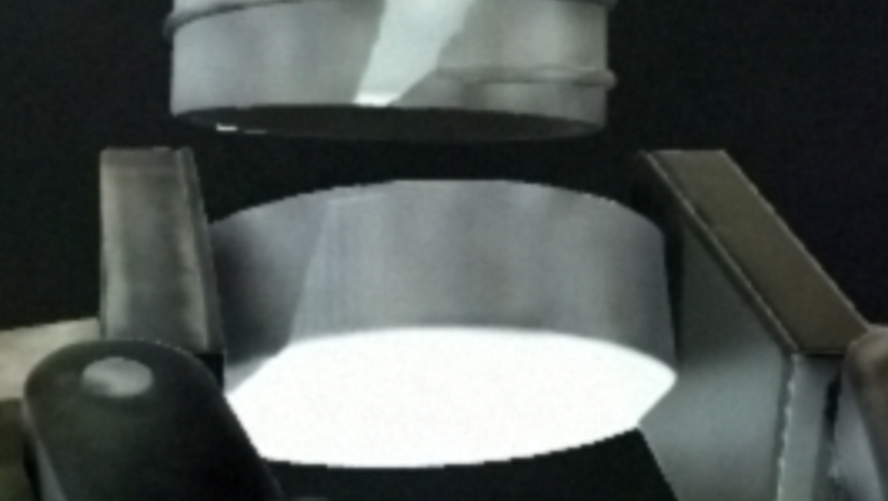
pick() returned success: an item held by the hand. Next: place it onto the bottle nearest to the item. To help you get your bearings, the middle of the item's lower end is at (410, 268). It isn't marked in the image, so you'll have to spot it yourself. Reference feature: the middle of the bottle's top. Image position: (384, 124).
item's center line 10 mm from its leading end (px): (420, 390)
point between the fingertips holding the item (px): (402, 258)
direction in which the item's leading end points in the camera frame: [0.00, -0.90, 0.44]
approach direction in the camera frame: [0.04, -0.99, 0.14]
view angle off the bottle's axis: 85°
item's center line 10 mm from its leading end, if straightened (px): (408, 394)
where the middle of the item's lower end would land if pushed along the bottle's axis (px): (413, 125)
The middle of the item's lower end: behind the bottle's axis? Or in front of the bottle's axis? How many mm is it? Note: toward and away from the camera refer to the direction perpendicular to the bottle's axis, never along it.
Hard to tell from this view: somewhere between 7.0 mm in front and 7.0 mm behind. A closer look or another angle would help.
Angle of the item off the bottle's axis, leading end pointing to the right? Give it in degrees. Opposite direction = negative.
-5
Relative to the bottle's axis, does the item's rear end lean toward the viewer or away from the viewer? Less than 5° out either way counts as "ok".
toward
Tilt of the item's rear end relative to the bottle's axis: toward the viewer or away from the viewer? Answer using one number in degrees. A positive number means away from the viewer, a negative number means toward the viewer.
-18
